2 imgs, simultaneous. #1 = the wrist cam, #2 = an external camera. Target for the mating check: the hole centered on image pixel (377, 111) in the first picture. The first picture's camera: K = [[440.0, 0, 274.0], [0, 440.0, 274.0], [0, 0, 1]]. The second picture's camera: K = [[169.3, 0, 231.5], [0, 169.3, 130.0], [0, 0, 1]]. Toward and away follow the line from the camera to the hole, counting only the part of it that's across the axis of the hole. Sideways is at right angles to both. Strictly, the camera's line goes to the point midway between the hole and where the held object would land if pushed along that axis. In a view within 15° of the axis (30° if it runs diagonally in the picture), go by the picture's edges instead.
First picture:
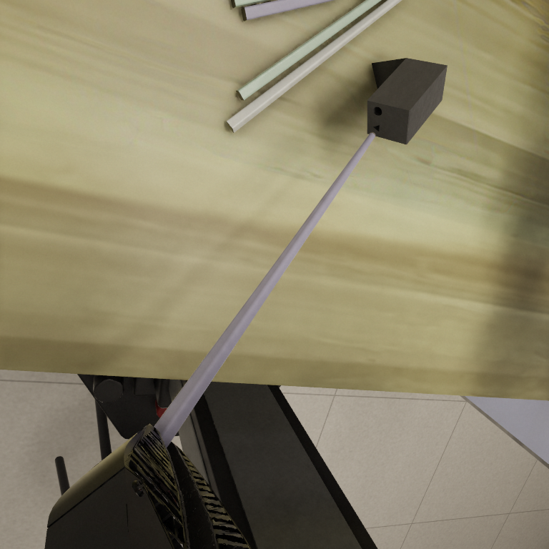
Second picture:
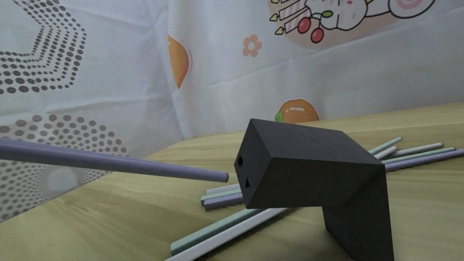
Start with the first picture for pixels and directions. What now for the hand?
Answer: Swing the grasped object's rear end 4 degrees to the left and 5 degrees further from the camera, pivoting on its leading end. Move the grasped object 0.7 cm to the left and 0.8 cm nearer to the camera. Then push it straight in.
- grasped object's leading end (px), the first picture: (372, 134)
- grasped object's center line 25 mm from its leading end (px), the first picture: (356, 157)
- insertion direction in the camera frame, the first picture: [0.58, -0.70, 0.41]
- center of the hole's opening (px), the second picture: (240, 162)
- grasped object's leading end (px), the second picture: (227, 177)
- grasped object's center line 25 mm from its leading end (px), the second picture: (161, 169)
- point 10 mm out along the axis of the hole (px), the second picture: (219, 161)
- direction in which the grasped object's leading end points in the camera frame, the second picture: [0.92, 0.21, 0.33]
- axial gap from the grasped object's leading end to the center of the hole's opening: 0.9 cm
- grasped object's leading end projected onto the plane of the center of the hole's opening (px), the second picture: (247, 178)
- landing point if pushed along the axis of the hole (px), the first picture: (379, 126)
